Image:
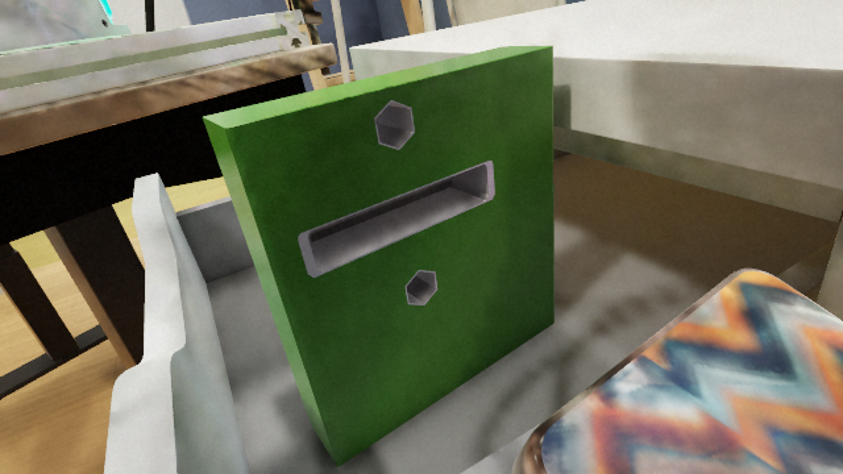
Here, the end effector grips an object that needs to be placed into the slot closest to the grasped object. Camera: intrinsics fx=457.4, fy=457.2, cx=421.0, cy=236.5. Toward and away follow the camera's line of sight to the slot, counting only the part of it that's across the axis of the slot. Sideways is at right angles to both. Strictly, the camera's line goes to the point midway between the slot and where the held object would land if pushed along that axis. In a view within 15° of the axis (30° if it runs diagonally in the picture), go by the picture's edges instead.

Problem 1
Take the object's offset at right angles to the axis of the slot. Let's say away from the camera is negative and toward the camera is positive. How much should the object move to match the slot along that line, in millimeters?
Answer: -6.6 mm

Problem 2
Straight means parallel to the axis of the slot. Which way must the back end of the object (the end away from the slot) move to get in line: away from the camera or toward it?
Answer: Toward it

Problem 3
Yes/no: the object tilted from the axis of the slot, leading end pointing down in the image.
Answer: no

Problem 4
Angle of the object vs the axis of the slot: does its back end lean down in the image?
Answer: yes

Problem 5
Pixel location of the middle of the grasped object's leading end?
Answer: (639, 350)

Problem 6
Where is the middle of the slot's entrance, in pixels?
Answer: (409, 213)

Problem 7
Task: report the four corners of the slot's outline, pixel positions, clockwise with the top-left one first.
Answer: (306, 232), (486, 163), (489, 199), (318, 274)

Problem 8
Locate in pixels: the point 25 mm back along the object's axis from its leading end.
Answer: (752, 452)

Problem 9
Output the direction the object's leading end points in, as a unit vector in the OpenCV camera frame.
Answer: [-0.57, -0.61, 0.54]

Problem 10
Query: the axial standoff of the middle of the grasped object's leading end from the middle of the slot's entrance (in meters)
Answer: 0.1019 m

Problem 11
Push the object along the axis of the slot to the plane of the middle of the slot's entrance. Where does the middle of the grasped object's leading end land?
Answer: (391, 219)

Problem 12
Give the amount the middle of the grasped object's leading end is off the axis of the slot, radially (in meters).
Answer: 0.0084 m
